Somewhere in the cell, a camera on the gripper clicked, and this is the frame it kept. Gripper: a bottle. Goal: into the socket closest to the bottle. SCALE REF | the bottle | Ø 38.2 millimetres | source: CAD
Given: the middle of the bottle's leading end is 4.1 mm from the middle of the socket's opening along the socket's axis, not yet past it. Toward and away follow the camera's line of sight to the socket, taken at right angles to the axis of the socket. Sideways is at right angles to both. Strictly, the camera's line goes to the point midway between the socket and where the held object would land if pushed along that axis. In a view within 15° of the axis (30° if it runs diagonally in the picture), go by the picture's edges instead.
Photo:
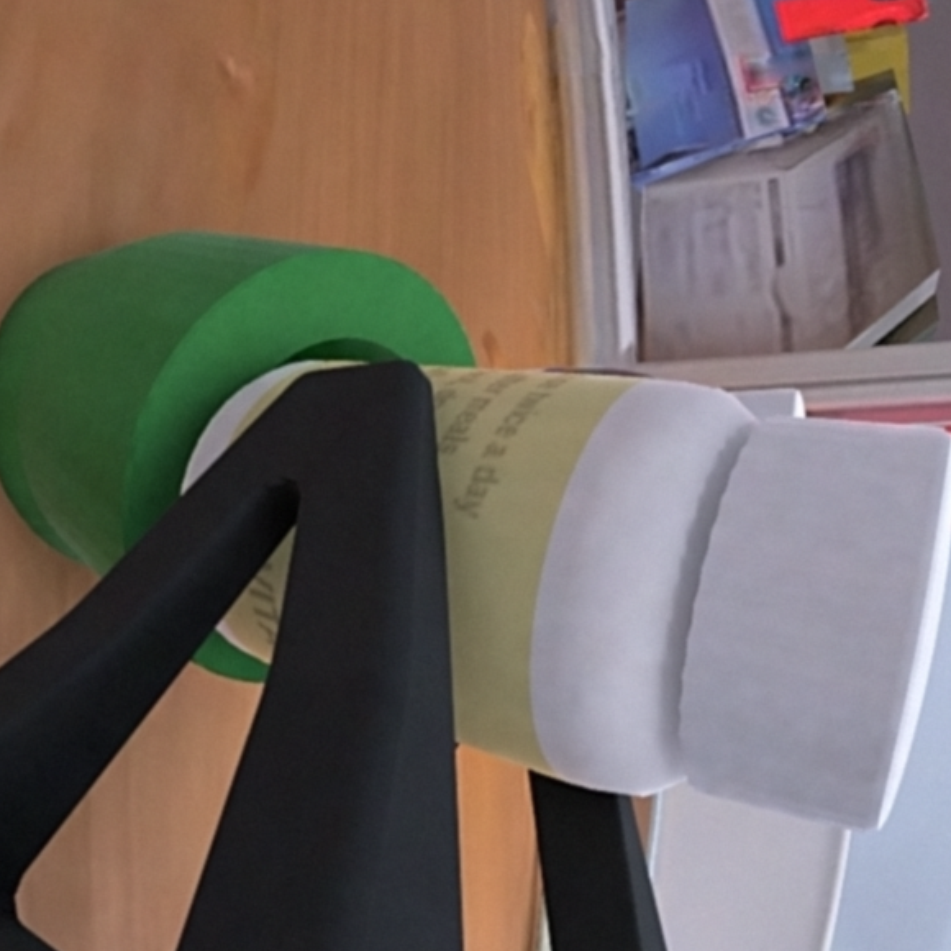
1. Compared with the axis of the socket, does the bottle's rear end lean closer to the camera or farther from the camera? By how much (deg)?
farther, 1°
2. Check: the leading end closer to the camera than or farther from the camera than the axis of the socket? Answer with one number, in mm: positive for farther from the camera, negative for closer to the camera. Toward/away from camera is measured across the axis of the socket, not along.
-8.5
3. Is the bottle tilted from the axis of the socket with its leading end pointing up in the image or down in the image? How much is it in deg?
down, 10°
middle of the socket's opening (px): (333, 480)
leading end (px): (290, 508)
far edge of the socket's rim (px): (416, 523)
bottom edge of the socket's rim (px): (270, 608)
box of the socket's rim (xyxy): [209, 338, 434, 612]
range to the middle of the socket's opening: 11.4 cm
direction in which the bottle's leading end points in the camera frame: [-0.75, -0.05, 0.66]
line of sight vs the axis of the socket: 43°
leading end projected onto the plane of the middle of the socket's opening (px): (271, 498)
